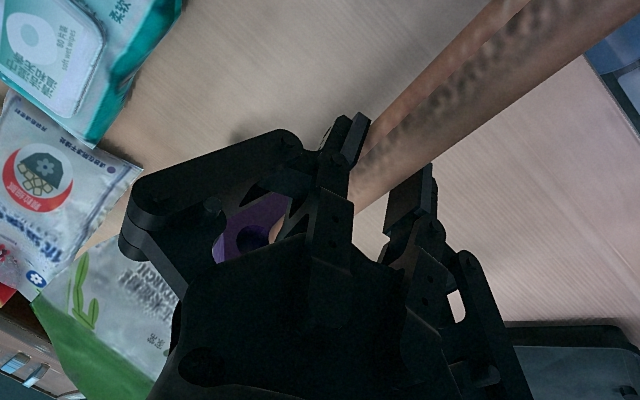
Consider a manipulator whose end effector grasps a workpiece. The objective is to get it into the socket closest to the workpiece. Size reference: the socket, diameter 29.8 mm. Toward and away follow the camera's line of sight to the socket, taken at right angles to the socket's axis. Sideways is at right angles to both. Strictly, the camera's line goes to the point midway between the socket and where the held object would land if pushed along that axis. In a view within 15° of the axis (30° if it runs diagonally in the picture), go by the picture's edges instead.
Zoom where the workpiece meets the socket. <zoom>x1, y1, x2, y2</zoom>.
<zoom>190, 180, 360, 350</zoom>
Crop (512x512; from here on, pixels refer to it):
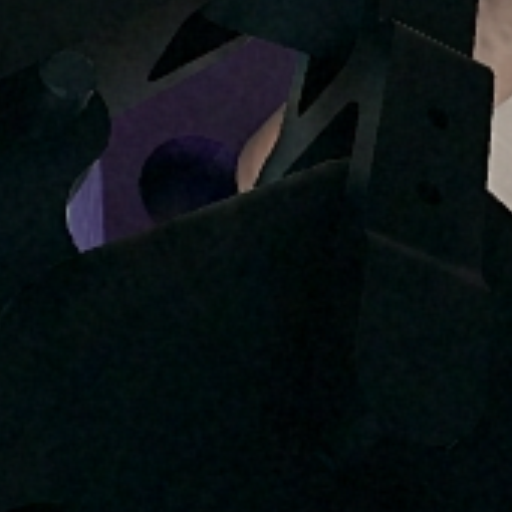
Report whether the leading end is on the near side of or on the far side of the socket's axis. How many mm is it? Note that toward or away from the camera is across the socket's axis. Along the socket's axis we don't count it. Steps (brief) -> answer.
Leading end at (291, 181), socket at (201, 190)
Gap along the axis ≈ 7.9 mm
Pushed straight in, it lands at (279, 195)
Its miss has a component of 42.8 px to the far side
Scale that way ≈ 3.47 px/mm
Offset = 42.8 / 3.47 = 12.3 mm
=> far side, 12.3 mm
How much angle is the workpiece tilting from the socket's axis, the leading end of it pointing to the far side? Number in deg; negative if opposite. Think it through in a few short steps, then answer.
Leading end at (291, 181)
10 mm back along its center line: (306, 167)
If it were straight, that would be at (307, 161)
The difference has a component of 5.5 px to the near side
At about 3.42 px/mm, that's 5.5 / 3.42 = 1.6 mm
Its rear end leans asin(1.6 / 10) = 9° that way, so its leading end points to the far side
=> 9
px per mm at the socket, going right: 4.2
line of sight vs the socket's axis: 33 degrees
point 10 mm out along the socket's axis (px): (215, 171)
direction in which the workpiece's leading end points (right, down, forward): [-0.43, 0.39, 0.81]
